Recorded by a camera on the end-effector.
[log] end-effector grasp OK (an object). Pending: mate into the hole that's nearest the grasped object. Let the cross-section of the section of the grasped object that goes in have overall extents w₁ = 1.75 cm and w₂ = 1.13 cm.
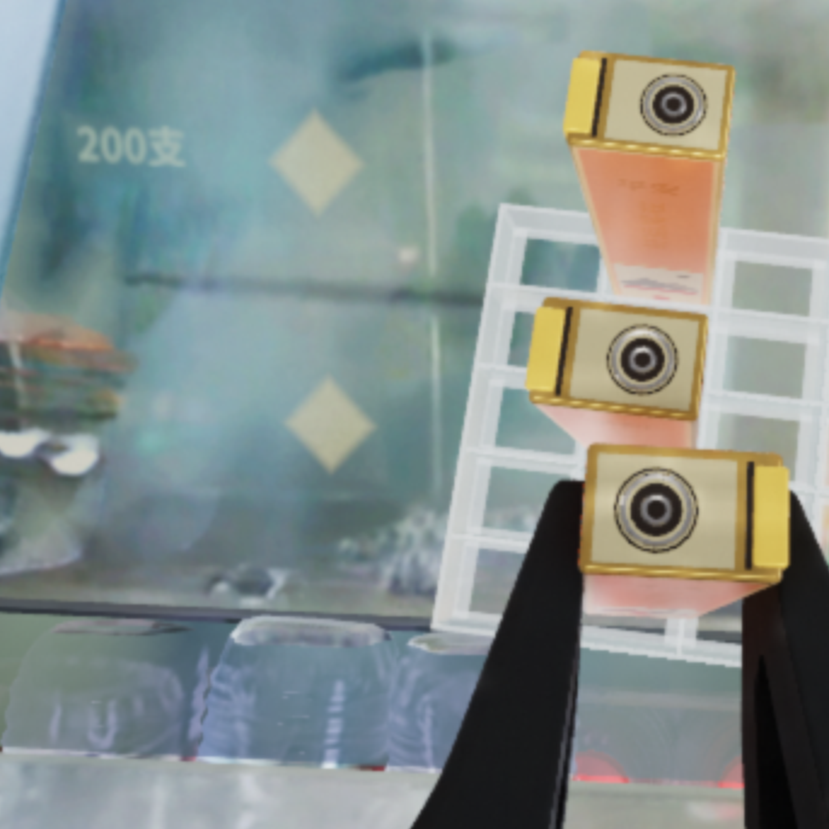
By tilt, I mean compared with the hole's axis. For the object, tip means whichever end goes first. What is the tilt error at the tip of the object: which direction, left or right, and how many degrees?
Left, 5°
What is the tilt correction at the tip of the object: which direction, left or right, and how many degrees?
Right, 5°
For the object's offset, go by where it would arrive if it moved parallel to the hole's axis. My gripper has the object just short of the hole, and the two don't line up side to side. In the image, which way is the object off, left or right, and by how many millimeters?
Right, 2.9 mm
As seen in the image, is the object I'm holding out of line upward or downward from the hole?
upward
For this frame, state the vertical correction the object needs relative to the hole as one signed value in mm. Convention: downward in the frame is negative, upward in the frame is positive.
-3.6 mm
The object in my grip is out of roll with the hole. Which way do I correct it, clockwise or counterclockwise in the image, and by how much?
Clockwise, by 4°.
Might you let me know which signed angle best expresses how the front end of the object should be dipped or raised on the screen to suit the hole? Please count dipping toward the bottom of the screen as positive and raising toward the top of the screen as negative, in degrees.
-6°
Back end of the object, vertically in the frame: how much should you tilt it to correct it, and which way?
6°, down
